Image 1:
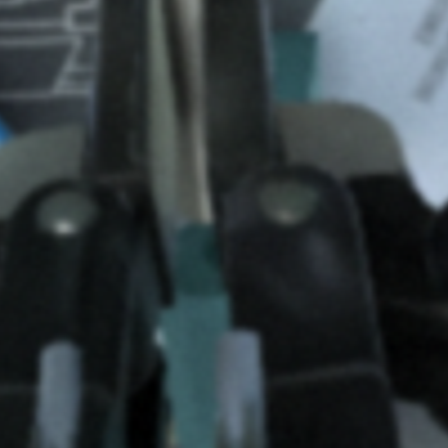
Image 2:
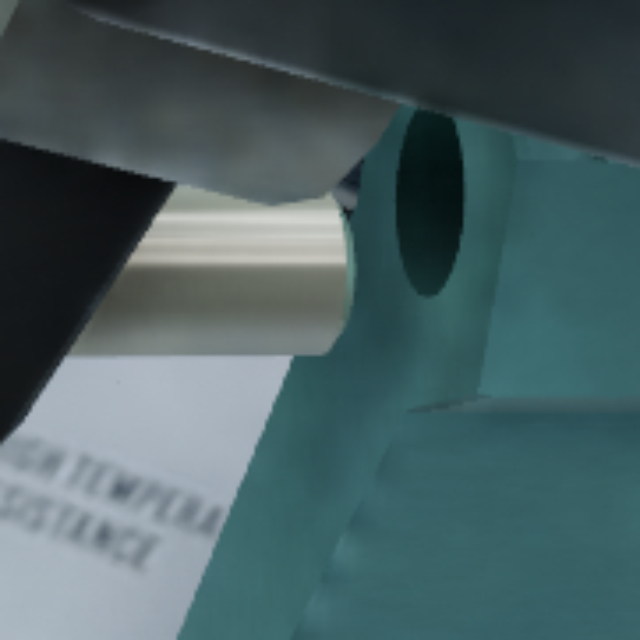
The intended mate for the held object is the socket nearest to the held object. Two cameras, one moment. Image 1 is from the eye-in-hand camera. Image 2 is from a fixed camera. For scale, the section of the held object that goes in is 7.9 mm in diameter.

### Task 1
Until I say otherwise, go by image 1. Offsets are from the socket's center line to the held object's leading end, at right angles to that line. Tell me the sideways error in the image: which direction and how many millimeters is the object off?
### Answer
Left, 3 mm
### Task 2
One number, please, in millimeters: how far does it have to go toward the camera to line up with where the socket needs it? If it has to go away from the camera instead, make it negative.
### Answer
+2 mm
